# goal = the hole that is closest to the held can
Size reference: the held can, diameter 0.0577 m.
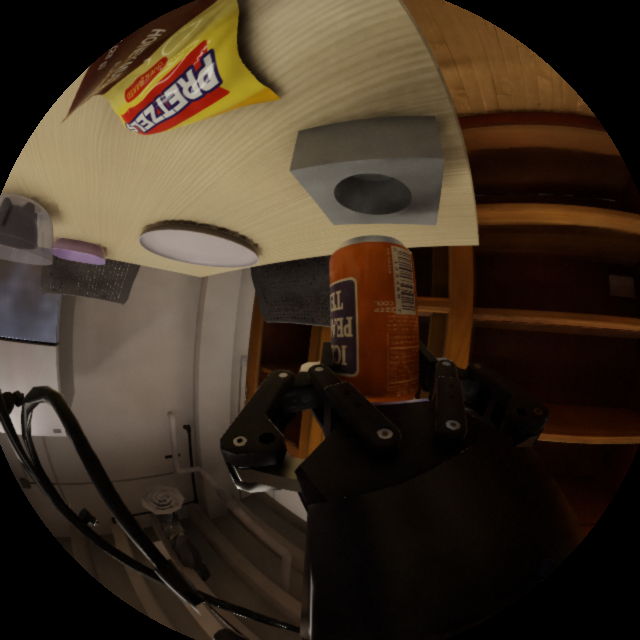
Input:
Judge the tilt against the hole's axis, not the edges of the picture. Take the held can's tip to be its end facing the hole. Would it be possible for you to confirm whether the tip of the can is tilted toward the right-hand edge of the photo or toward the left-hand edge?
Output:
It is tilted toward the left-hand edge.

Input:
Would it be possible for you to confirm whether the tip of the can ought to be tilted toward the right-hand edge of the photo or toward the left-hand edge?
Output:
It ought to be tilted toward the right-hand edge.

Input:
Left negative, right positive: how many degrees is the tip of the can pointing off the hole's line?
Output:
-7.4°

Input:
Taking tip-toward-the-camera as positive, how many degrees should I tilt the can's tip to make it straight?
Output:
1.6 degrees

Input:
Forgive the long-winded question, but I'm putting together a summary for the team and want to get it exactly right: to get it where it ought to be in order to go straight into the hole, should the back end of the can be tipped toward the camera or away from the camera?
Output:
Away
